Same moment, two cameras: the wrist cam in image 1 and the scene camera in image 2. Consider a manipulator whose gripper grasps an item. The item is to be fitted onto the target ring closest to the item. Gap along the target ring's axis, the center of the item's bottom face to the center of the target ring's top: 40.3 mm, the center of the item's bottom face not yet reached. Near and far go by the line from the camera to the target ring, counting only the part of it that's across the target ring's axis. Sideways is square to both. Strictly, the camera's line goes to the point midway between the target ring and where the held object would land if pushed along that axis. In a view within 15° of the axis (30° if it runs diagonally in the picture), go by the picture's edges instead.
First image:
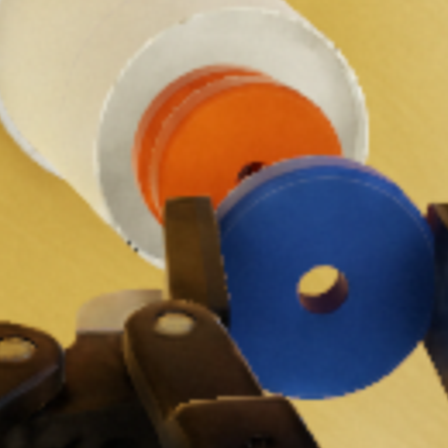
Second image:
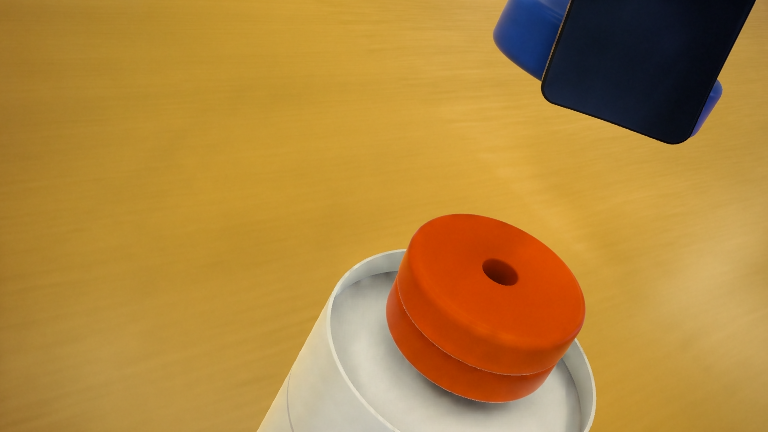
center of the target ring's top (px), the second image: (500, 271)
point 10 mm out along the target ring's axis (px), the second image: (521, 233)
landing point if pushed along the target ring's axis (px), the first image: (239, 188)
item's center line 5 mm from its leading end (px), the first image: (317, 279)
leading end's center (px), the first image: (312, 268)
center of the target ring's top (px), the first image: (255, 181)
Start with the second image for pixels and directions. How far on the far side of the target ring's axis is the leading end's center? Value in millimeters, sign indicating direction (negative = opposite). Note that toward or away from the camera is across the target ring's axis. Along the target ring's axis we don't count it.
3.0
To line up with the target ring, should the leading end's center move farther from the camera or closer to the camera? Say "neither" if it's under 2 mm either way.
closer
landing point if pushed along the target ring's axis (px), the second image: (497, 259)
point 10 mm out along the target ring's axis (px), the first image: (272, 198)
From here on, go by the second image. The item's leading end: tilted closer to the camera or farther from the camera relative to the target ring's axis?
closer
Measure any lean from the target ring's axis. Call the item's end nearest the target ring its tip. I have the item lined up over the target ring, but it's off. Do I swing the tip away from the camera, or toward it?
Away from the camera.
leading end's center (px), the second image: (589, 86)
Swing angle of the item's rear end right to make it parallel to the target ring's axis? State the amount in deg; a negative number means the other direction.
-1
